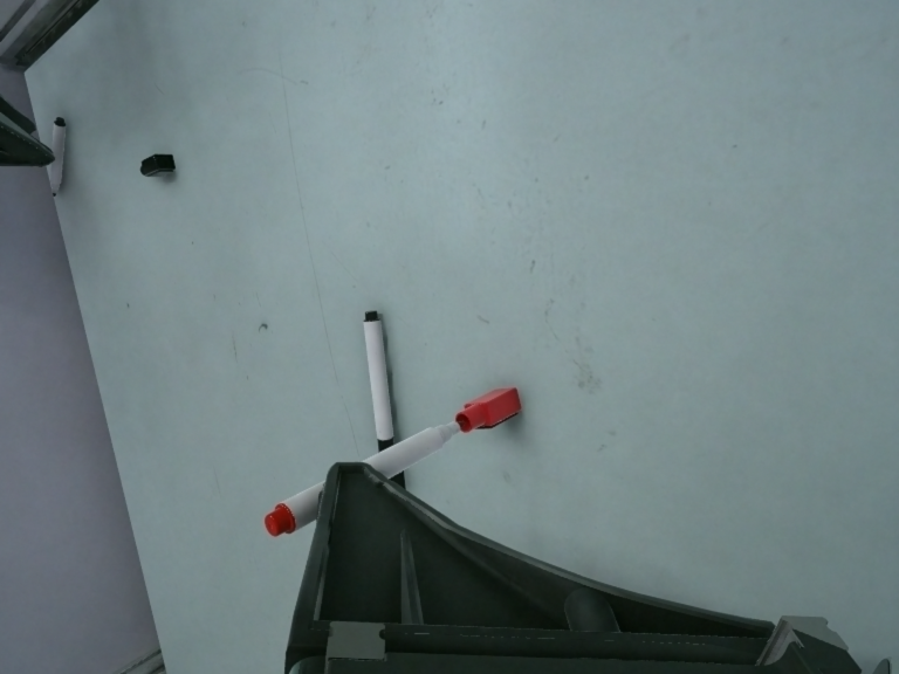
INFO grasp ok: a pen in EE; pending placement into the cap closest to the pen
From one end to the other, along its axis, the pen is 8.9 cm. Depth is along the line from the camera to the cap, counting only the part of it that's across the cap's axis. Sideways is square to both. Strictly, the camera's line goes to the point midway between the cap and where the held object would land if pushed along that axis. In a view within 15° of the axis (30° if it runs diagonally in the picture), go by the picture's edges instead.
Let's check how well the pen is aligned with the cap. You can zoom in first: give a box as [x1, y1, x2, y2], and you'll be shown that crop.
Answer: [410, 360, 530, 480]
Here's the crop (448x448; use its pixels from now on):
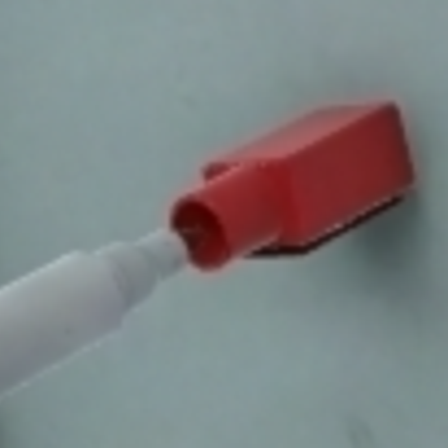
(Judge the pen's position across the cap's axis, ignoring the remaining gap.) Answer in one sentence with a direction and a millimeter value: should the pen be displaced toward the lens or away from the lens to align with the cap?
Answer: It should be displaced 9.8 mm away from the lens.
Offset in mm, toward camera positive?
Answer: 9.8 mm
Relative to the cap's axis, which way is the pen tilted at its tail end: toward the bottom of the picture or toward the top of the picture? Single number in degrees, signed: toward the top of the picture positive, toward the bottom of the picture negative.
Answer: 0
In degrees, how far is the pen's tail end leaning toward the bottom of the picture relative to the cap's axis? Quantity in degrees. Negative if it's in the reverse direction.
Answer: 0
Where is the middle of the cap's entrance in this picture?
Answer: (199, 233)
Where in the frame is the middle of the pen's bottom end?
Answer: (200, 234)
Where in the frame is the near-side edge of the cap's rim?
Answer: (220, 221)
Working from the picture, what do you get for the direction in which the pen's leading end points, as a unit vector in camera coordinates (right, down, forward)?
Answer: [0.63, -0.22, 0.75]
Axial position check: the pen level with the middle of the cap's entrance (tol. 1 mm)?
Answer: No
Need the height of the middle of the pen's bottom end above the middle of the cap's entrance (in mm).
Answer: 9.9 mm
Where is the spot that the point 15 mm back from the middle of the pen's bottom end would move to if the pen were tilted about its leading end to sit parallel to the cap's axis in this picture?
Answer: (109, 283)
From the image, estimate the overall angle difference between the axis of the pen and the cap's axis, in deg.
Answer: 1°
